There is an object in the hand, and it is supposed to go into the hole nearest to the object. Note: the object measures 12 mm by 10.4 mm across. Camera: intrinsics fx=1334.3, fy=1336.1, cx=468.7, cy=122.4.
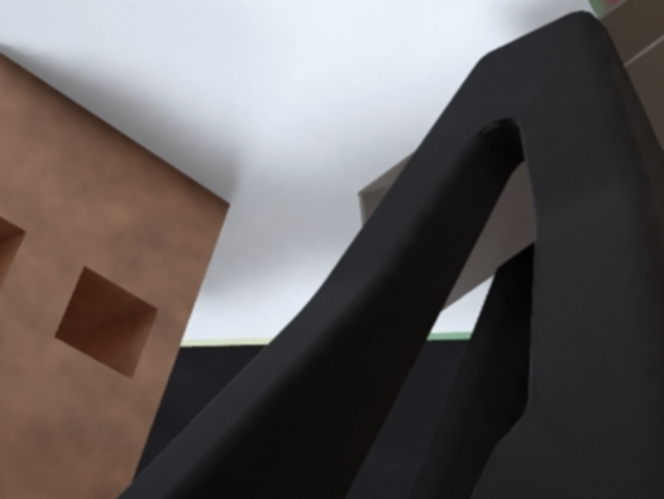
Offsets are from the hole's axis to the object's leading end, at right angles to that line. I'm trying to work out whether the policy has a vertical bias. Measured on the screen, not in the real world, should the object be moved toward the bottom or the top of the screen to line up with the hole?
Top
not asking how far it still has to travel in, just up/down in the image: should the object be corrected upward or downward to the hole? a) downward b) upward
b
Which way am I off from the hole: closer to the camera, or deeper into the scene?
Closer to the camera.
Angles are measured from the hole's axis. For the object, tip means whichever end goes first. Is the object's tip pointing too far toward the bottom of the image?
Yes
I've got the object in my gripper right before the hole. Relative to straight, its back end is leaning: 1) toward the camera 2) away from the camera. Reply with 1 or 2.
2
